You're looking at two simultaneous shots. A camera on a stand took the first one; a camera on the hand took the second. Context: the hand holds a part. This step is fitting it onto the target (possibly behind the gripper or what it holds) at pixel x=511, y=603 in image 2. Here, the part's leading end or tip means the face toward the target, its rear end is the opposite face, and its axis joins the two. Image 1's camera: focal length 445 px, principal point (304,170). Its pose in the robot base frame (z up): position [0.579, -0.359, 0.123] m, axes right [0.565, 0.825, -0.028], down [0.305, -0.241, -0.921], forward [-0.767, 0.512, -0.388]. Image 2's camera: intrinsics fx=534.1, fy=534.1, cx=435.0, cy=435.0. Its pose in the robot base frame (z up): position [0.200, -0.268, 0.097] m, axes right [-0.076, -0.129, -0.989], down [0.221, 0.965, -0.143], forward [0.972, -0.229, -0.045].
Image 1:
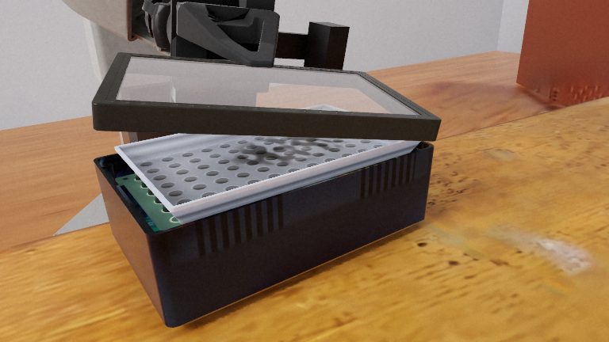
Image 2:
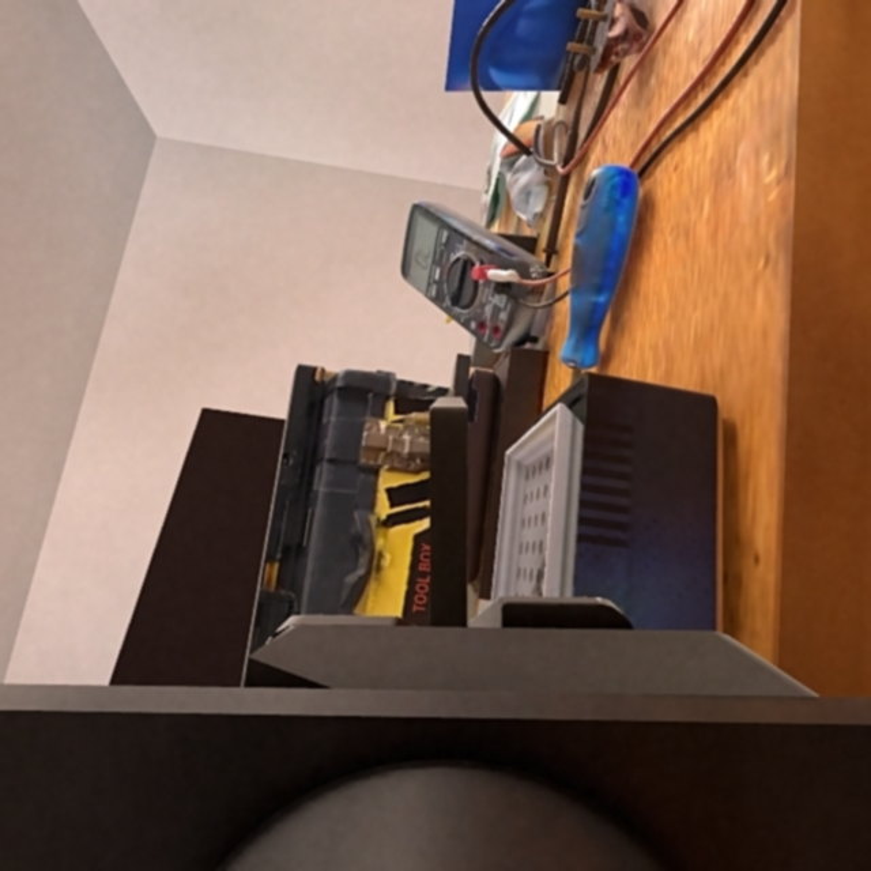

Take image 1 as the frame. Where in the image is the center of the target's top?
(270,140)
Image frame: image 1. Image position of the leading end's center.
(264,103)
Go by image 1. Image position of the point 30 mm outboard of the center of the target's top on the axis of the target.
(266,79)
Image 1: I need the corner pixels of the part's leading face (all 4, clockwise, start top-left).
(118,71), (361,87), (438,141), (91,131)
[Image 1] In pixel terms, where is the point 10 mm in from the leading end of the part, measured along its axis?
(266,82)
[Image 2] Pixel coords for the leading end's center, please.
(463,596)
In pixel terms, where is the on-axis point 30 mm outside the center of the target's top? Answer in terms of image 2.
(429,592)
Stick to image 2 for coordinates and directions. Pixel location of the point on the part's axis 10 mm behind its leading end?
(435,596)
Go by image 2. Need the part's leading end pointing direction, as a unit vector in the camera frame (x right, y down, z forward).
[1.00, 0.00, -0.03]
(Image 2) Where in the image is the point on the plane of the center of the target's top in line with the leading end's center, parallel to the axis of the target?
(514,603)
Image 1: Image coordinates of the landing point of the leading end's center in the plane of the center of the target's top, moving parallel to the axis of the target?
(266,139)
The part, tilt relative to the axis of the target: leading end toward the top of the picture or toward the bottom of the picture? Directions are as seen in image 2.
up
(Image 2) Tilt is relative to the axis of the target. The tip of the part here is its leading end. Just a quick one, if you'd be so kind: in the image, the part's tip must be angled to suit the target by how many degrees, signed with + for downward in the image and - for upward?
+7°
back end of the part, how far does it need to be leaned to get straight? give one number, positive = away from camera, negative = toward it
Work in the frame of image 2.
-7°
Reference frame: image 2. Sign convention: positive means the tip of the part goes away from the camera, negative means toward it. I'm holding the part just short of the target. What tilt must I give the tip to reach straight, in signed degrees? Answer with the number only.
7
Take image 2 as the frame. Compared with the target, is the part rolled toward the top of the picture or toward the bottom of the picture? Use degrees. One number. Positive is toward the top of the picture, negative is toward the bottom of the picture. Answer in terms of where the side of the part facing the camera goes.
-19
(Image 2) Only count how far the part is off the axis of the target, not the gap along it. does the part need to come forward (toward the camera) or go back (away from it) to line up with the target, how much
back, 3.6 mm
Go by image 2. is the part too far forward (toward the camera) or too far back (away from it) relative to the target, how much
too far forward, 3.6 mm
